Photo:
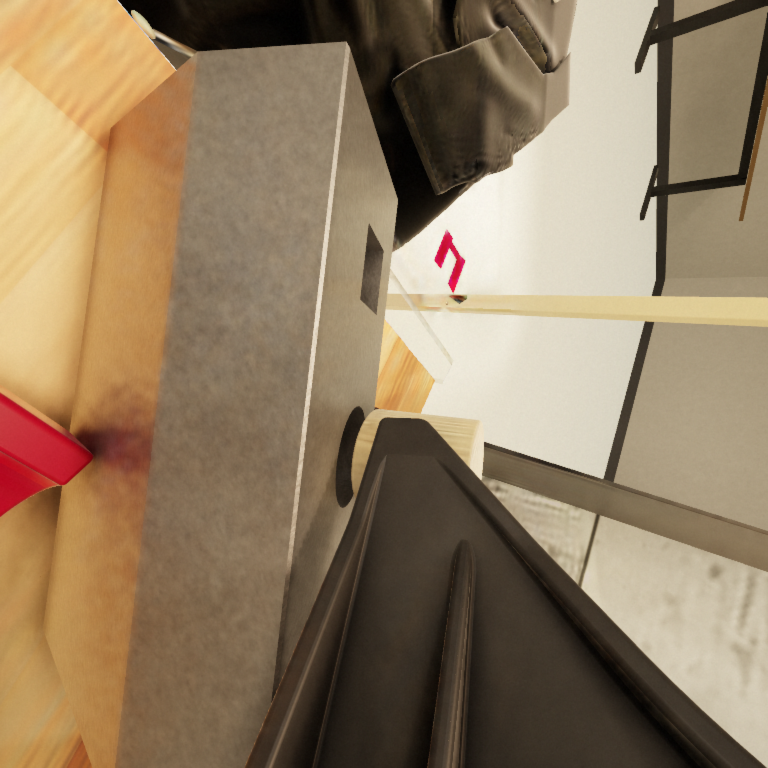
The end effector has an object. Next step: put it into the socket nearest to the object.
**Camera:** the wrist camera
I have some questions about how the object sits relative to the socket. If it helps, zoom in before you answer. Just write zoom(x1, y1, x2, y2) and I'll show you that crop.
zoom(290, 330, 510, 550)
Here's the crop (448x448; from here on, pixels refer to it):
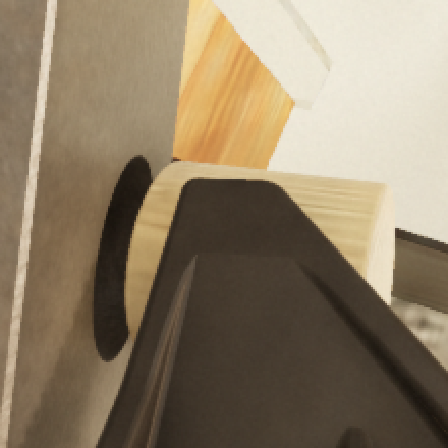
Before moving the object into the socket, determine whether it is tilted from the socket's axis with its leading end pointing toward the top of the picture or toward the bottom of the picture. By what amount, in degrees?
Up, 1 deg
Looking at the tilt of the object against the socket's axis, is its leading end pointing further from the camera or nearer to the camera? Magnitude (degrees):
Further, 10 deg
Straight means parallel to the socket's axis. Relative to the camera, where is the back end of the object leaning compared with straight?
Toward the camera
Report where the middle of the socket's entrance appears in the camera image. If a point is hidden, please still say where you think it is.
(126, 256)
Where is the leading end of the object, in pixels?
(167, 258)
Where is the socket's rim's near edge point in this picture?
(98, 252)
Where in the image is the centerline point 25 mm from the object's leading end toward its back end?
(344, 286)
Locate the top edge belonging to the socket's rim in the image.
(143, 156)
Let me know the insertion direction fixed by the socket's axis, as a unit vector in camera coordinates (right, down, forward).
[-0.97, -0.11, 0.19]
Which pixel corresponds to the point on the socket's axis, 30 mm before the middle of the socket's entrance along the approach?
(343, 289)
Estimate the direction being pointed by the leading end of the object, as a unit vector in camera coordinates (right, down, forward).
[-0.93, -0.08, 0.36]
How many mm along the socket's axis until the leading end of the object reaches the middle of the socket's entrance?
5.4 mm
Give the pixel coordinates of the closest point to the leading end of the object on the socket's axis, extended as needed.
(164, 262)
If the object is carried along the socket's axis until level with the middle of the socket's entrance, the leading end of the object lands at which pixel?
(130, 252)
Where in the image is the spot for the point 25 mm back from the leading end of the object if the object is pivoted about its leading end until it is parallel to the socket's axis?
(346, 285)
